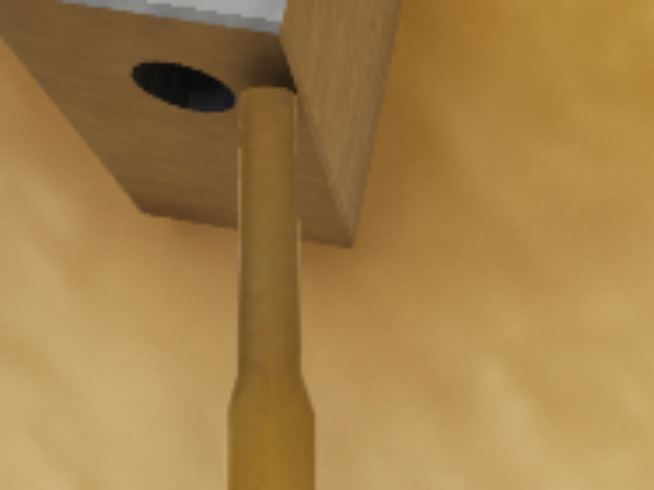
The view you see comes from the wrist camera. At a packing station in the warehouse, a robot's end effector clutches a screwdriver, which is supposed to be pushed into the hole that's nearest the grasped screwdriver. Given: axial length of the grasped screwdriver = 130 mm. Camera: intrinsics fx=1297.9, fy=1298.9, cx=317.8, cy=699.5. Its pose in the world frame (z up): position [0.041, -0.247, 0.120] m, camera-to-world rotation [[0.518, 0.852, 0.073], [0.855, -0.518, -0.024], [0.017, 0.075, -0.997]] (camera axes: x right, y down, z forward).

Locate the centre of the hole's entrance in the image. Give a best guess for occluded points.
(184,88)
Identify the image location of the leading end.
(268,95)
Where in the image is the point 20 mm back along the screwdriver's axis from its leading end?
(270,422)
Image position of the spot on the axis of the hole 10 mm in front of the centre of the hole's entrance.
(155,242)
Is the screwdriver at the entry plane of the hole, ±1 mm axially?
yes
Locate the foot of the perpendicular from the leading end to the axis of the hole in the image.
(182,98)
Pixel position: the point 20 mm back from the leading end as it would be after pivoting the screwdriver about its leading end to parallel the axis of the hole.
(207,413)
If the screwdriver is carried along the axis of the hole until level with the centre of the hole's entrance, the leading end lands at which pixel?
(270,84)
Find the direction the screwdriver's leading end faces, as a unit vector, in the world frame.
[-0.85, 0.51, 0.10]
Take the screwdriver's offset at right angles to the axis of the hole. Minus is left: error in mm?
5 mm
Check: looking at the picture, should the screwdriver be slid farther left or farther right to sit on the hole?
Farther left
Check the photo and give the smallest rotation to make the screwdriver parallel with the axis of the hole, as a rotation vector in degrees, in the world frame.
[-4, -4, -11]
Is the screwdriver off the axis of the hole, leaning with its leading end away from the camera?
no
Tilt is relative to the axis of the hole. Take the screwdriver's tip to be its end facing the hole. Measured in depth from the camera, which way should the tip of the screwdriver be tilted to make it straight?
Away from the camera
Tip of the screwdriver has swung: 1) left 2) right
1
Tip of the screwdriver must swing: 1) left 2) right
2
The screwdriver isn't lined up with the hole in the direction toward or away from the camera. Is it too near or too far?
Too near
